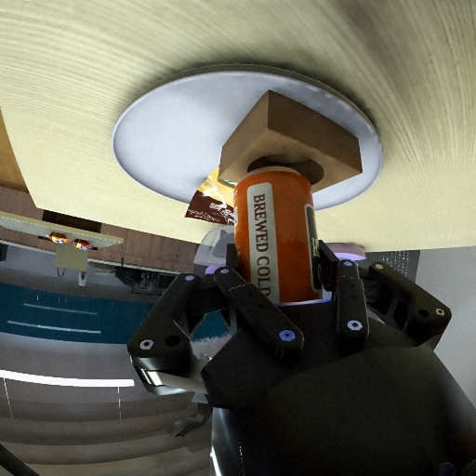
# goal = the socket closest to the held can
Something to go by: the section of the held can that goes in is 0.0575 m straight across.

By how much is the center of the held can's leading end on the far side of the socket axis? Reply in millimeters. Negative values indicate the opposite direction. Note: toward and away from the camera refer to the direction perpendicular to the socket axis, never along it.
+1.6
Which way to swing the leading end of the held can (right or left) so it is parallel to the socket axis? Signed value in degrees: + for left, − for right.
-8
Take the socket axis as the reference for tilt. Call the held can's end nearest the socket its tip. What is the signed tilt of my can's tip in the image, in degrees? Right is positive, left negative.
-8°
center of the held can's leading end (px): x=271, y=181
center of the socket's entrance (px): x=285, y=173
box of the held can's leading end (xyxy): [240, 165, 302, 194]
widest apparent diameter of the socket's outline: 77 px
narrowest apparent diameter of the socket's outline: 35 px
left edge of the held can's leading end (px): x=240, y=183
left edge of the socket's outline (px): x=247, y=172
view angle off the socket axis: 64°
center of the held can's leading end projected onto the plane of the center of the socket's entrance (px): x=271, y=174
